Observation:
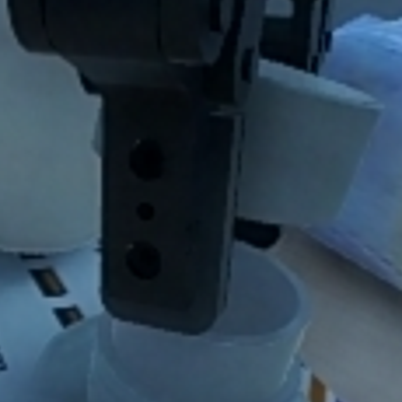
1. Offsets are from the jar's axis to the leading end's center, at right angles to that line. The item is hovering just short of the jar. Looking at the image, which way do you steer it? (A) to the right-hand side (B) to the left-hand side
A
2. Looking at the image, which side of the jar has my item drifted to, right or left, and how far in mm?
Left, 7 mm
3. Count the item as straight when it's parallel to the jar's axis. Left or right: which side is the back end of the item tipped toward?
Right
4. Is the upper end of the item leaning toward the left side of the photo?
No
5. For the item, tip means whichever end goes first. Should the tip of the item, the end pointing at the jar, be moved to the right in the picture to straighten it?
Yes
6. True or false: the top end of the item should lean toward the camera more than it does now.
True
